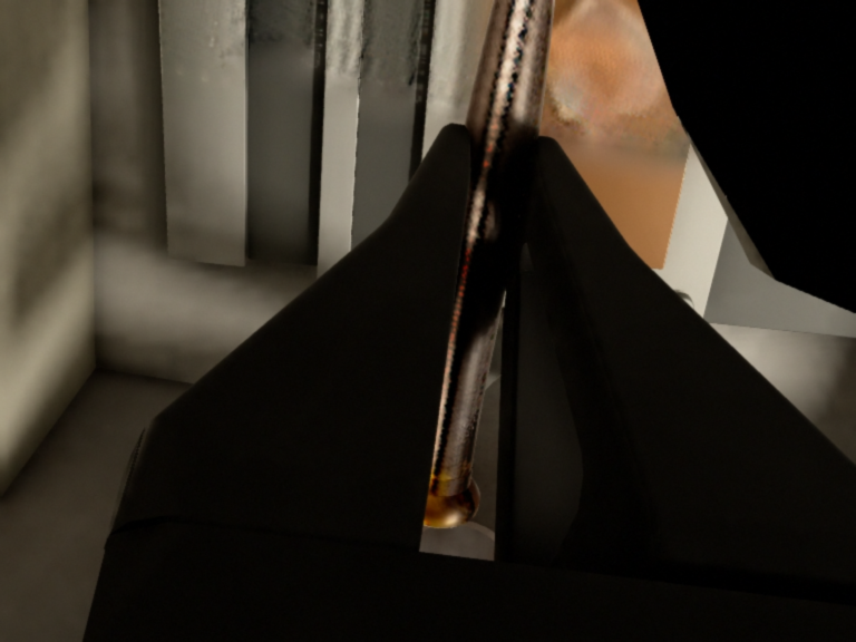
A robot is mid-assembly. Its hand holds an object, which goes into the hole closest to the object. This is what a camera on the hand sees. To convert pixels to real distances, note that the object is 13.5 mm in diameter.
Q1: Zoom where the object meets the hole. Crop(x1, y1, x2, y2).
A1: crop(240, 212, 670, 642)
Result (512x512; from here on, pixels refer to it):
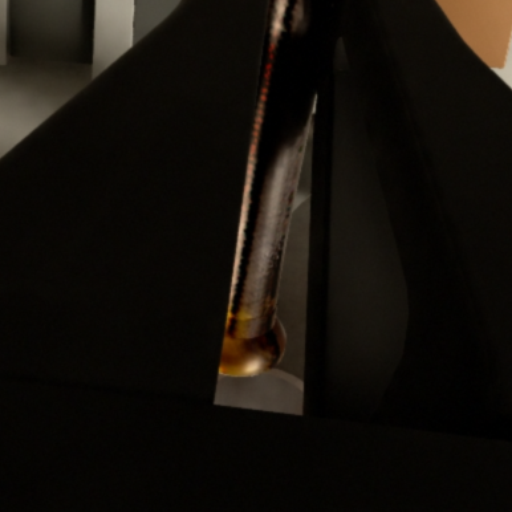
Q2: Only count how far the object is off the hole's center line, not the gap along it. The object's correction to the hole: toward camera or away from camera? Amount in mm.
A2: Toward camera, 4 mm.
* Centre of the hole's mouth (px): (259, 409)
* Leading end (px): (232, 350)
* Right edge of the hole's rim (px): (315, 420)
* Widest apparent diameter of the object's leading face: 101 px
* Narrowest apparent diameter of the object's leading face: 64 px
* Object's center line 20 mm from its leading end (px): (254, 225)
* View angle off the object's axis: 52 degrees
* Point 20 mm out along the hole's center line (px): (283, 287)
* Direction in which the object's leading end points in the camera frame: [-0.14, 0.87, 0.47]
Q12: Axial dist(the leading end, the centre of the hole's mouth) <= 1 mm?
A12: No
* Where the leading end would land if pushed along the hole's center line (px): (226, 384)
